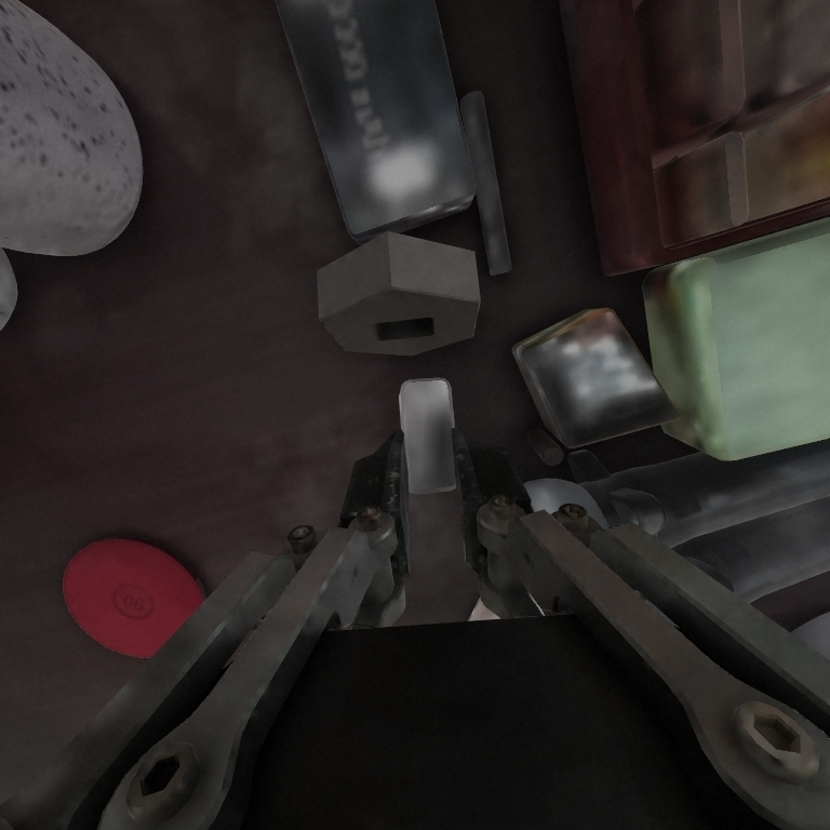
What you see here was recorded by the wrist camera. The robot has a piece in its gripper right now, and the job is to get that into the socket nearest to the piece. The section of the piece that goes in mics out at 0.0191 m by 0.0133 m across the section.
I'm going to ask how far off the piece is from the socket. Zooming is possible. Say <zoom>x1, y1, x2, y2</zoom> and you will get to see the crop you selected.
<zoom>310, 270, 550, 510</zoom>
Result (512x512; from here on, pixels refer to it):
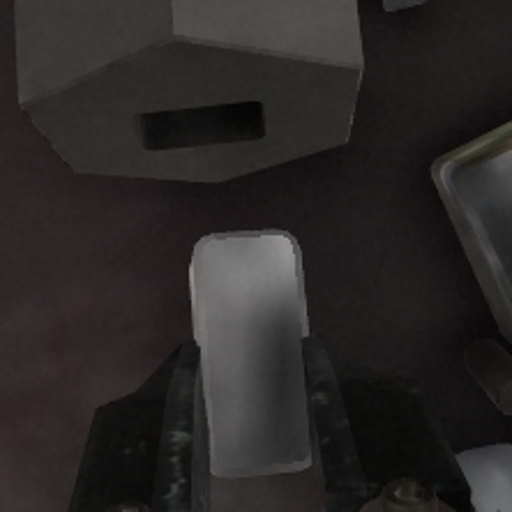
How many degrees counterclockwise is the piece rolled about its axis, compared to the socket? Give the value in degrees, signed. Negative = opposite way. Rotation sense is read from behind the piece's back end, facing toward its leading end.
-10
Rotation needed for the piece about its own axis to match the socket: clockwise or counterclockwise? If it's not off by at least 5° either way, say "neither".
counterclockwise
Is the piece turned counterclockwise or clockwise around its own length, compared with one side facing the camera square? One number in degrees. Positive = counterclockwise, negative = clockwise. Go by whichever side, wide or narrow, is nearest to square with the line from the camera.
-8
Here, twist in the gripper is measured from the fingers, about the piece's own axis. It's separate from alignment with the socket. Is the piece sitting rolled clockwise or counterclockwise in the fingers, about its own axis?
clockwise
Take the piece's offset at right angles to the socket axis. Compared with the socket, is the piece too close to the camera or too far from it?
Too far
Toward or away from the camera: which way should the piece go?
Toward the camera
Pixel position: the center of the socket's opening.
(200, 127)
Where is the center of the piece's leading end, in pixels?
(241, 239)
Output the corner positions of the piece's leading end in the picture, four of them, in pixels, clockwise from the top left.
(198, 231), (294, 226), (281, 246), (193, 251)
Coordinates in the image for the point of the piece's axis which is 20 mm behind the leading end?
(251, 348)
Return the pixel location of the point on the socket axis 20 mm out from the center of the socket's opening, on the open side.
(208, 234)
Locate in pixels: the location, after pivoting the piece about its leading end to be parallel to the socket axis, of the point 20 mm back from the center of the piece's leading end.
(251, 348)
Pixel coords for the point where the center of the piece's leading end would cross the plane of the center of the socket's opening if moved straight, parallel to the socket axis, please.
(232, 133)
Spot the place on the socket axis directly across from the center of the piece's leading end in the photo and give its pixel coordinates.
(208, 236)
